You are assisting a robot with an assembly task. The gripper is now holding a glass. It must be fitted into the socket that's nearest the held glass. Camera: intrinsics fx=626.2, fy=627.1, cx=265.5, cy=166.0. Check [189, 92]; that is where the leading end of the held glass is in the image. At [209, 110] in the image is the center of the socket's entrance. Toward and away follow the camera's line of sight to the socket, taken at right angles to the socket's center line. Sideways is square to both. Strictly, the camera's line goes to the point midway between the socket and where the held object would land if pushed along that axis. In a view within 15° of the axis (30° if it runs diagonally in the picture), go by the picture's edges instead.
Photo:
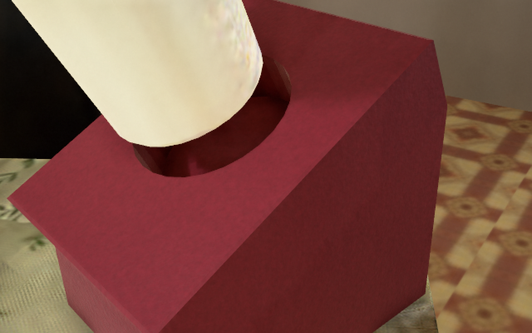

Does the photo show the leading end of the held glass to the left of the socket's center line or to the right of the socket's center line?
left
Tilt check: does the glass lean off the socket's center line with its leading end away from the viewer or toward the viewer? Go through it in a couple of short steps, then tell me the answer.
Leading end at [189, 92]
30 mm back along its center line: [148, 19]
If it were straight, that would be at [147, 21]
The difference has a component of 1.5 px away from the viewer
At about 1.51 px/mm, that's 1.5 / 1.51 = 1.0 mm
Its rear end leans asin(1.0 / 30) = 2° that way, so its leading end points toward the viewer
Answer: toward
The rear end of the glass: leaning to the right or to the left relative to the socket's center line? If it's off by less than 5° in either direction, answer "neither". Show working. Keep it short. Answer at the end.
Leading end at [189, 92]
30 mm back along its center line: [148, 19]
If it were straight, that would be at [147, 21]
The difference has a component of 1.7 px to the right
At about 3.25 px/mm, that's 1.7 / 3.25 = 0.5 mm
Its rear end leans asin(0.5 / 30) = 1° that way, so its leading end points to the left
Answer: neither
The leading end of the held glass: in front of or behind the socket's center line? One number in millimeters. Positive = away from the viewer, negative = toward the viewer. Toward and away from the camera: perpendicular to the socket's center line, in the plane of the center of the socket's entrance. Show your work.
Leading end at [189, 92], socket at [209, 110]
Gap along the axis ≈ 4.6 mm
Pushed straight in, it lands at [195, 102]
Its miss has a component of 14.5 px away from the viewer
Scale that way ≈ 1.72 px/mm
Offset = 14.5 / 1.72 = 8.4 mm
Answer: +8.4
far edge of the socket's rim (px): [185, 70]
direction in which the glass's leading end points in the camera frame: [0.35, 0.67, 0.66]
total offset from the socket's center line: 8.9 mm
